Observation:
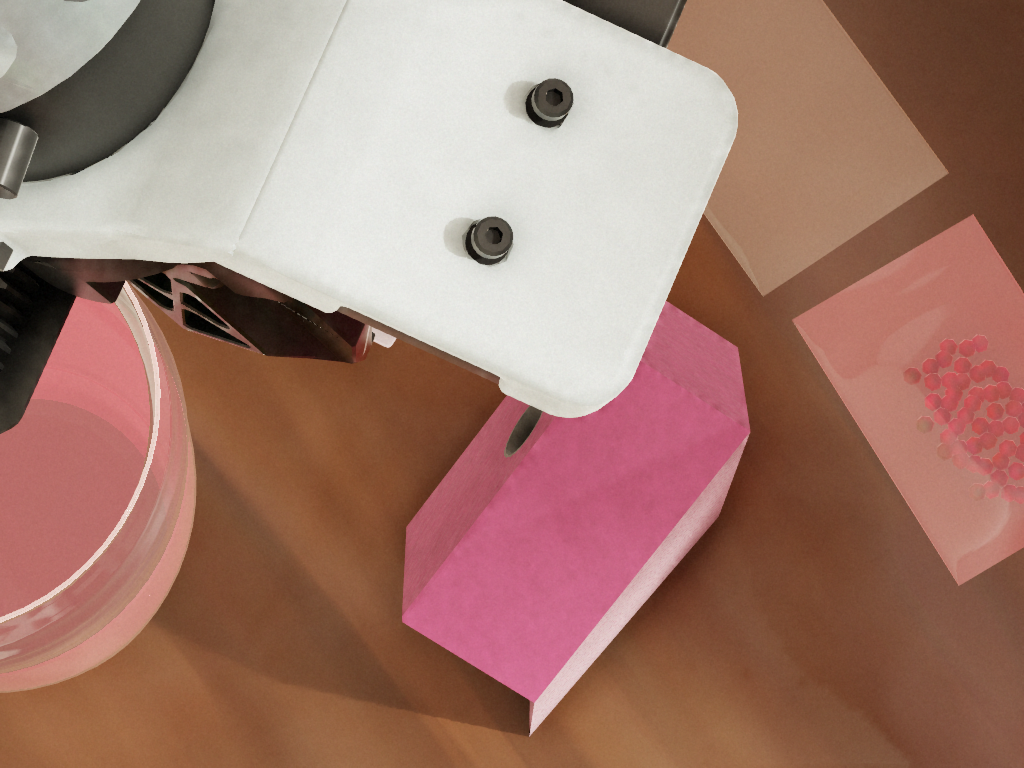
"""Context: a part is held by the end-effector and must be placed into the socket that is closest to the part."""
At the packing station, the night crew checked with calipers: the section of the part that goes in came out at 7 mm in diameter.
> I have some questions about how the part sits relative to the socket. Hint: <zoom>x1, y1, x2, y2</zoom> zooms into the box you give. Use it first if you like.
<zoom>320, 280, 570, 530</zoom>
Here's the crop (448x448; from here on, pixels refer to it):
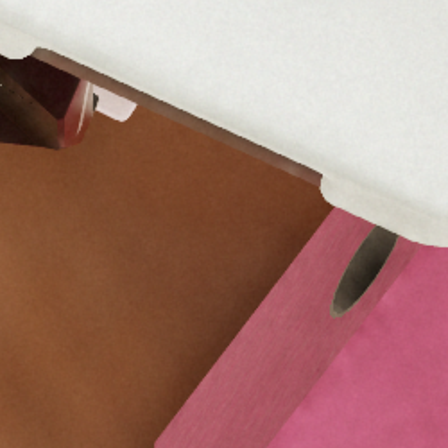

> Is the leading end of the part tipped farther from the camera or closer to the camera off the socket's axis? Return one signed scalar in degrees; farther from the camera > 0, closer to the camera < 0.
-14

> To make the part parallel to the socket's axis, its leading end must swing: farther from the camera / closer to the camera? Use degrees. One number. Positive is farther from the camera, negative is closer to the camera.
+14

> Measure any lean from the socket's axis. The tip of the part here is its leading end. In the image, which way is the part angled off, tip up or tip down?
Tip up

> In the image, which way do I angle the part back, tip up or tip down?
Tip down

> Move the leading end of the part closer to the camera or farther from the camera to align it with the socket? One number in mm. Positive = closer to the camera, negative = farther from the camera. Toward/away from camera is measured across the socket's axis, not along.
+5
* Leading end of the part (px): (141, 95)
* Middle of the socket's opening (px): (367, 261)
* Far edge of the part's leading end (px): (142, 95)
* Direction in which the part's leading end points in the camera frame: [0.87, 0.49, -0.01]
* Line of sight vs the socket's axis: 76°
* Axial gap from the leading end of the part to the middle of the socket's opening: 25 mm
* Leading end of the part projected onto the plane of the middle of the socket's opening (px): (367, 238)
